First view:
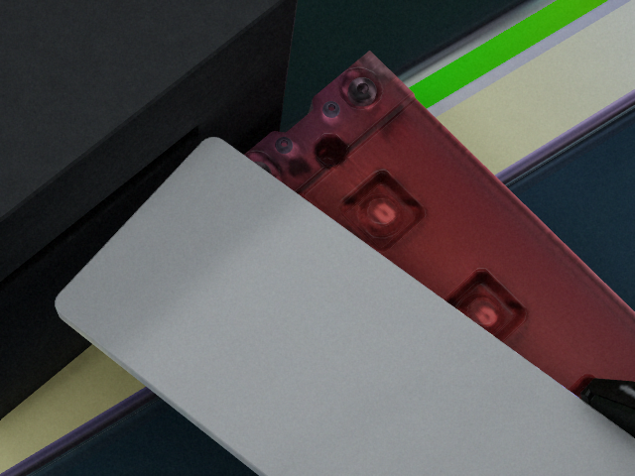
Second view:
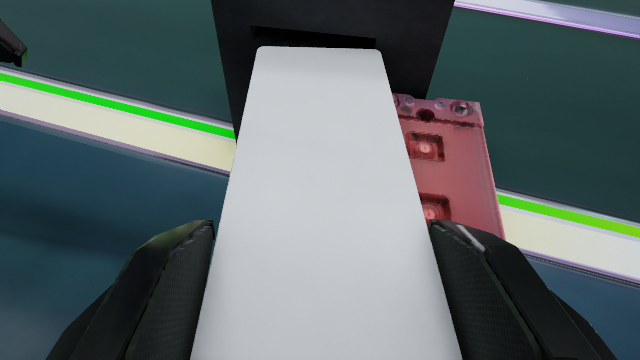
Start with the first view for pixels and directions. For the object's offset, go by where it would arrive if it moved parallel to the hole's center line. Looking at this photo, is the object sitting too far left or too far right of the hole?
It's sitting too far right.

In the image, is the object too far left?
No

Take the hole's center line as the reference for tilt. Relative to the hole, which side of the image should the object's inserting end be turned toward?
Right

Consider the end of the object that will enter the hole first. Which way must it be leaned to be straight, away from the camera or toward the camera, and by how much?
Toward the camera, 5°

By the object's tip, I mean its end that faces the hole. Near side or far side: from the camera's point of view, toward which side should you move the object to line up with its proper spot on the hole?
Near side

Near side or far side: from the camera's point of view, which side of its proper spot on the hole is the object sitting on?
Far side
